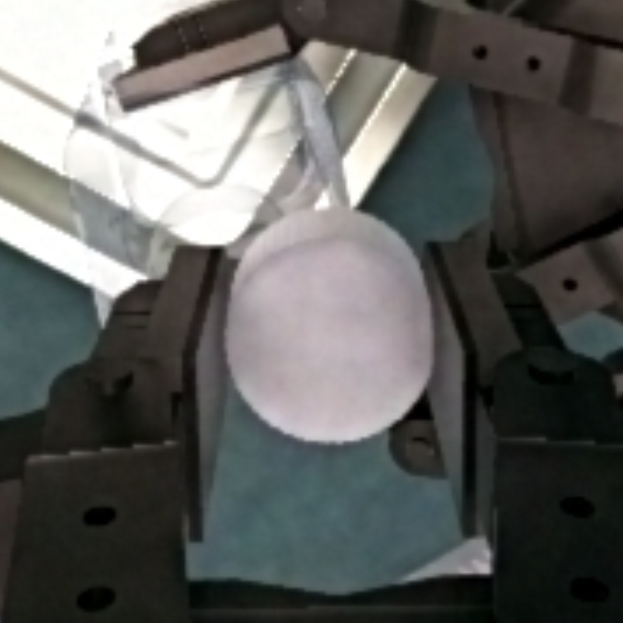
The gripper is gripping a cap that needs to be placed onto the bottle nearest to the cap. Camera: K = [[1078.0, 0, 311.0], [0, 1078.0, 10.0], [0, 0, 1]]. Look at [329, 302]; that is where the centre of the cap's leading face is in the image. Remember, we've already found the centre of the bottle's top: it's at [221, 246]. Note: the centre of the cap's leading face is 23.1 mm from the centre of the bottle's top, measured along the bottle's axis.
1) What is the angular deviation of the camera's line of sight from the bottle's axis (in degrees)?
21 degrees

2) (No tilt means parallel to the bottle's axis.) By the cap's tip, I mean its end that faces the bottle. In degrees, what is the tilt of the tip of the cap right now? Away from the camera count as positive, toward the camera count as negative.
+4°

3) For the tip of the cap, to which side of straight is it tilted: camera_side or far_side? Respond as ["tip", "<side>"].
["tip", "far_side"]

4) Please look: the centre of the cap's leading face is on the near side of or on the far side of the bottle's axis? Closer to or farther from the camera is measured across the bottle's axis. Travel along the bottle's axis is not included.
far side

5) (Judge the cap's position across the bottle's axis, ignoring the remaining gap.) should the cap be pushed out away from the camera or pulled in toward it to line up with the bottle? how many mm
pulled in toward the camera, 3.7 mm

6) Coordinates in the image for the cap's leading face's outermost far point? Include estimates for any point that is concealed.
[348, 395]

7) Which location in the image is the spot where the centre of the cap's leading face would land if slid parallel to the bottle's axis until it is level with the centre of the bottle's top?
[310, 246]

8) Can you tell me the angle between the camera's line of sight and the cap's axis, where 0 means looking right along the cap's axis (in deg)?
20 degrees

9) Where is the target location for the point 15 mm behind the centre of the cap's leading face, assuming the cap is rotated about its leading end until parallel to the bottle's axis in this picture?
[344, 347]

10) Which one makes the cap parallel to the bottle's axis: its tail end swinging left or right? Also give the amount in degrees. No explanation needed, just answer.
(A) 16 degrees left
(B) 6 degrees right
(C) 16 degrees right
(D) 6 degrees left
B

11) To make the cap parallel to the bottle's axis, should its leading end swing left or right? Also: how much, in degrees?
left, 6 degrees

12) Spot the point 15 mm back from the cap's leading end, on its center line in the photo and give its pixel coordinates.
[331, 342]

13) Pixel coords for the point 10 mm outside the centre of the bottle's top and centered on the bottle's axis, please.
[223, 268]
